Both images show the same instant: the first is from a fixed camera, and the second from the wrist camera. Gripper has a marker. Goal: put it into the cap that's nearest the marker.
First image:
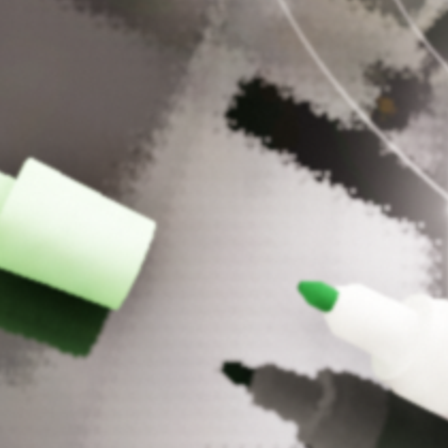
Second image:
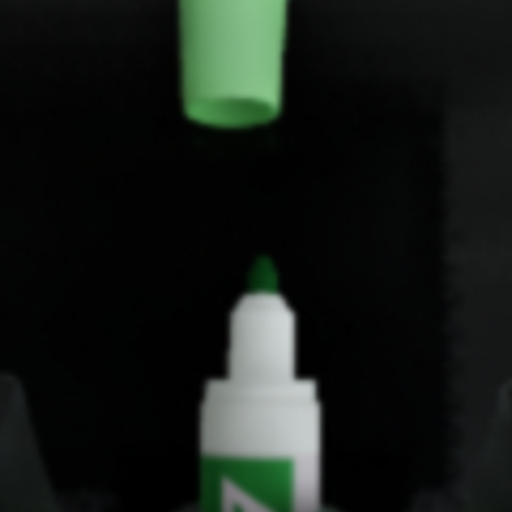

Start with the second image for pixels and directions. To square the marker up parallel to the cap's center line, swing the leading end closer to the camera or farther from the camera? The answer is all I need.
farther

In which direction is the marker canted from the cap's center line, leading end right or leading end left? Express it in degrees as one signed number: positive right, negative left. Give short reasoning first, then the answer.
Leading end at (263,256)
30 mm back along its center line: (260,453)
If it were straight, that would be at (262,453)
The difference has a component of 1.7 px left
At about 6.91 px/mm, that's 1.7 / 6.91 = 0.2 mm
Its rear end leans asin(0.2 / 30) = 0° that way
Final answer: 0

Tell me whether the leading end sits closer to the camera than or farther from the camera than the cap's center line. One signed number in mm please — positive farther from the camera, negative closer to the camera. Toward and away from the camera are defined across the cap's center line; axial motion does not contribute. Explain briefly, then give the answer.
The second image: leading end at (263,256), cap at (230,112)
The first image: leading end at (299,284), cap at (135,266)
Let g be the gap along the axis, d the offset away from the second image's camera, and s the offset to the right in the second image
s ≈ 5.3 mm
In the second image it looks 21.9 mm out along the axis: 0.94 g + 0.33 d - 0.01 s = 21.9
In the first image it looks -8.1 mm across the axis (down is positive): 0.61 d - 0.79 s = -8.1
Solving: g = 25.6 mm, d = -6.4 mm
Final answer: -6.4

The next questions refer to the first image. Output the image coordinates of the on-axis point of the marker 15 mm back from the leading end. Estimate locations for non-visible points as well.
(378,325)

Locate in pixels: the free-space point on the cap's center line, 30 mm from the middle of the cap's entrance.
(301,340)

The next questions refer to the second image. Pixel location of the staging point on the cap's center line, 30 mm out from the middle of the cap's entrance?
(228,292)

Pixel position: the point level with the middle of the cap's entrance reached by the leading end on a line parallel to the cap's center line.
(263,99)

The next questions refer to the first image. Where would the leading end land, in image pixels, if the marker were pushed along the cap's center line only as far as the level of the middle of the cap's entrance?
(156,221)
